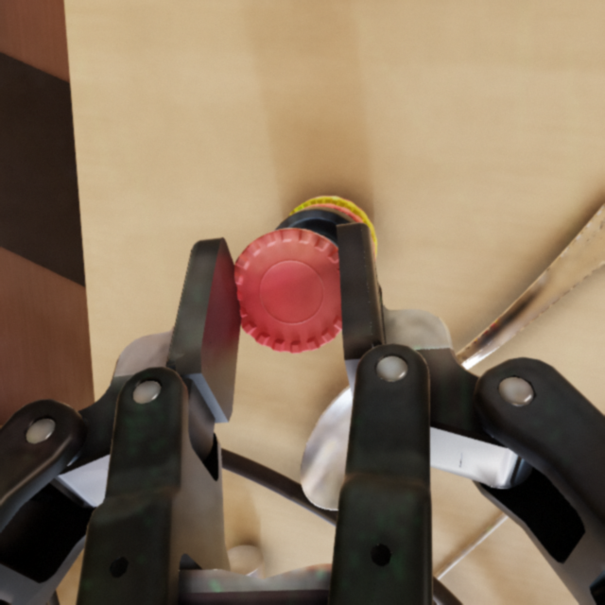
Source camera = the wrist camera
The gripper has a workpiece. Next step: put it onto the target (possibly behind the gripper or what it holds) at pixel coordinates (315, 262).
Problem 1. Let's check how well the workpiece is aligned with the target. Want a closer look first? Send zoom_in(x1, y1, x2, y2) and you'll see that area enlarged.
zoom_in(210, 180, 450, 420)
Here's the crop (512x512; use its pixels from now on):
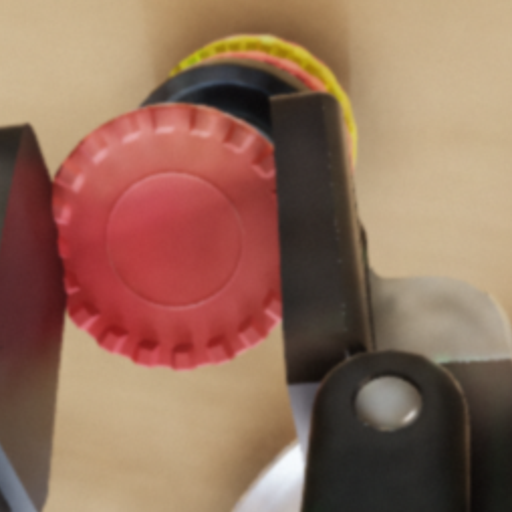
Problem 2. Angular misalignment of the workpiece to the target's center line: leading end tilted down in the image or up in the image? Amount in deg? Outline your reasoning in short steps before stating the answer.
Leading end at (178, 234)
10 mm back along its center line: (167, 251)
If it were straight, that would be at (155, 260)
The difference has a component of 9.5 px up in the image
At about 8.35 px/mm, that's 9.5 / 8.35 = 1.1 mm
Its tail end leans asin(1.1 / 10) = 6° that way, so its leading end points down in the image
Answer: 6° down
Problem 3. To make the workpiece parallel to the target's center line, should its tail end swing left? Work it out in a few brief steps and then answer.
Leading end at (178, 234)
10 mm back along its center line: (167, 251)
If it were straight, that would be at (155, 260)
The difference has a component of 12.4 px right
At about 8.53 px/mm, that's 12.4 / 8.53 = 1.5 mm
Its tail end leans asin(1.5 / 10) = 9° that way, so its leading end points left
Answer: yes
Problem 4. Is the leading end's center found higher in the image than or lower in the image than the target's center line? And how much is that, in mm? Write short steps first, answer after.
Leading end at (178, 234), target at (225, 177)
Gap along the axis ≈ 21.7 mm
Pushed straight on, it lands at (218, 187)
Its miss has a component of 10.6 px down in the image
Scale that way ≈ 6.91 px/mm
Offset = 10.6 / 6.91 = 1.5 mm
Answer: 1.5 mm lower
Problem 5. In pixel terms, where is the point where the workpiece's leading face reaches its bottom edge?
(177, 358)
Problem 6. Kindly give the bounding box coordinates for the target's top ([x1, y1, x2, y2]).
[117, 62, 340, 285]
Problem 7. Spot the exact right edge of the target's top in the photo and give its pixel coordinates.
(341, 185)
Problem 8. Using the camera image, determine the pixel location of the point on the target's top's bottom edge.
(224, 285)
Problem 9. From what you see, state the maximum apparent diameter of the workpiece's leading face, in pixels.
261
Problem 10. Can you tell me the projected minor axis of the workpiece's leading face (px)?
253
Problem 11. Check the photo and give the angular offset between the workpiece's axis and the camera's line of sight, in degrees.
13
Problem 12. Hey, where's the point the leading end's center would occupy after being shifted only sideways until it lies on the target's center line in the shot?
(186, 222)
